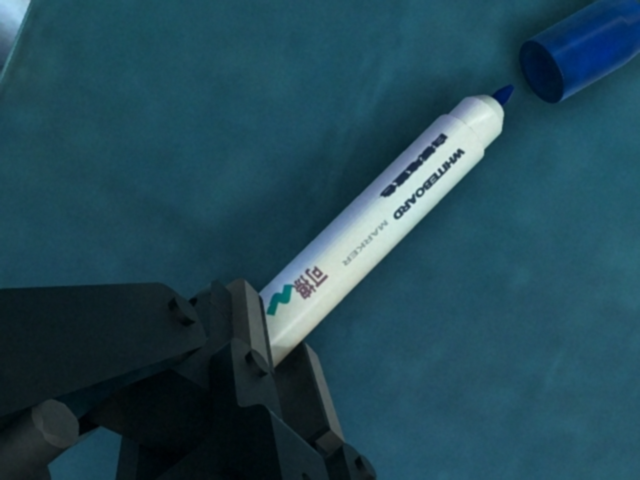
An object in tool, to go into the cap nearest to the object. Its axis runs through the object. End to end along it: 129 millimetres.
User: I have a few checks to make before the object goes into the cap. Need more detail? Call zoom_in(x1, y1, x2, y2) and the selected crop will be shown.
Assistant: zoom_in(400, 0, 600, 200)
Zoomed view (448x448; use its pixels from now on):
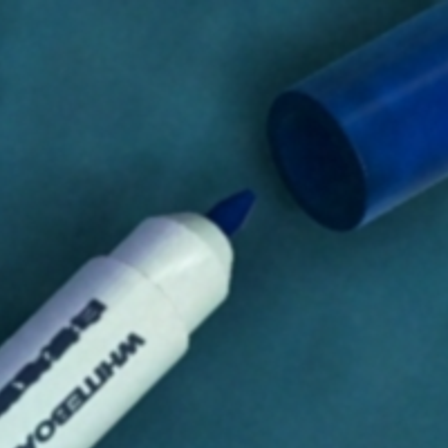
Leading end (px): (249, 194)
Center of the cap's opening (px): (313, 163)
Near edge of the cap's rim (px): (339, 149)
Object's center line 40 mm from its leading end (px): (21, 421)
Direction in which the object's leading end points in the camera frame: [0.71, -0.69, 0.15]
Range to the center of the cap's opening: 18.2 cm
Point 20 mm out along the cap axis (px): (175, 242)
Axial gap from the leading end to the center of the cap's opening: 11.4 mm
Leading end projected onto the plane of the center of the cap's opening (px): (329, 149)

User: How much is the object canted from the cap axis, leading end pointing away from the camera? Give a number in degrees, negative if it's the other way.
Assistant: 7

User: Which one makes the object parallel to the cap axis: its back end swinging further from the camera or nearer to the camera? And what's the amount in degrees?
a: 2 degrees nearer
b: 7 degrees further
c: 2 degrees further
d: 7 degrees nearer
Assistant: b

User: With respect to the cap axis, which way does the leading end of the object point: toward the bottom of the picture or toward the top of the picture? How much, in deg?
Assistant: Up, 14 degrees

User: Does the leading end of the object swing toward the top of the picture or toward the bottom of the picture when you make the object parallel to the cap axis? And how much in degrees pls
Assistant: Down, 14 degrees

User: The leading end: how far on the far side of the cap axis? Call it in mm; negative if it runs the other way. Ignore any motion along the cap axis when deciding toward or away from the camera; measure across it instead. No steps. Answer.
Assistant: -5.0
